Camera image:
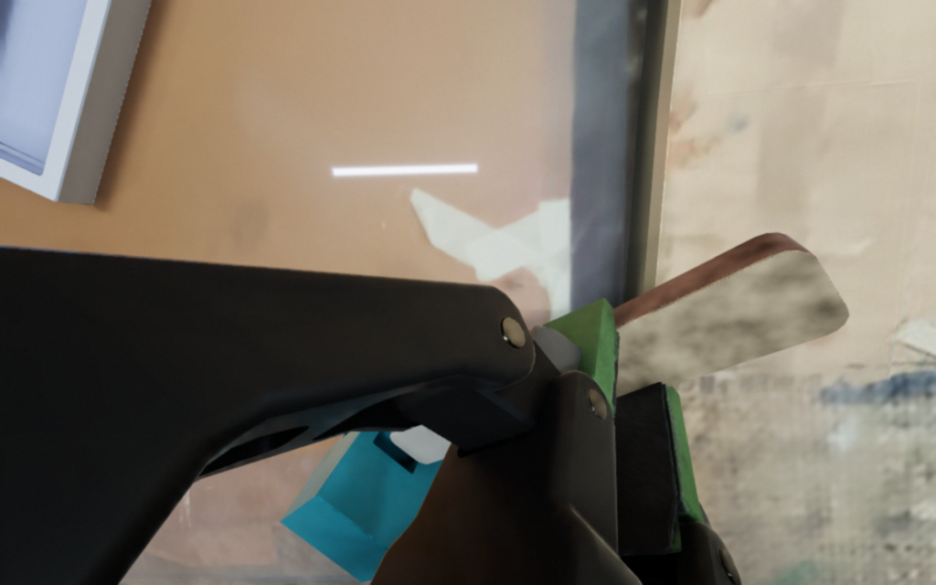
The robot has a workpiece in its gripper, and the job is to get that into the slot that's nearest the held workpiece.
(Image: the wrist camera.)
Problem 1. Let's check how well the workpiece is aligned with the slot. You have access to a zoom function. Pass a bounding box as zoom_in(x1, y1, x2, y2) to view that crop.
zoom_in(340, 390, 450, 500)
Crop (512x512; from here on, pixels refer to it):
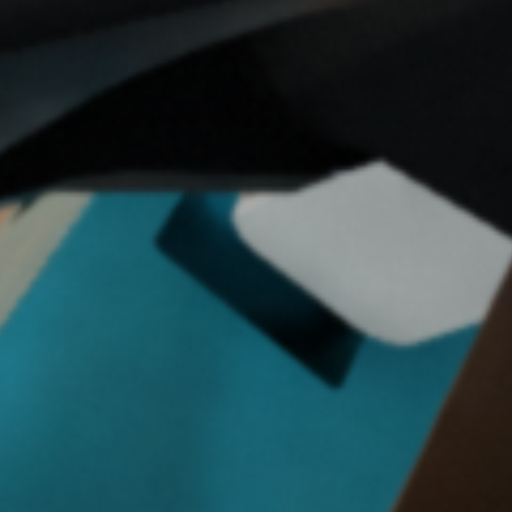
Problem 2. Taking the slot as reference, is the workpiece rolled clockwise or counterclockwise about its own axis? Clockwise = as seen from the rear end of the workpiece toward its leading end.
counterclockwise
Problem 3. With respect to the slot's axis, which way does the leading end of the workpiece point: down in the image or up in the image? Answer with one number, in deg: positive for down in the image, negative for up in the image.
-7
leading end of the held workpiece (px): [318, 251]
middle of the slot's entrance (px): [267, 279]
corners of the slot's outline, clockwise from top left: [198, 169], [376, 312], [338, 393], [150, 244]
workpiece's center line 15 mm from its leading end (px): [411, 212]
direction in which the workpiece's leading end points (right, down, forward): [-0.67, 0.50, 0.55]
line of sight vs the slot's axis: 32°
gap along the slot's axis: 9.8 mm
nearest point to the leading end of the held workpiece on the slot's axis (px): [315, 246]
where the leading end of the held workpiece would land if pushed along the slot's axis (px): [269, 284]
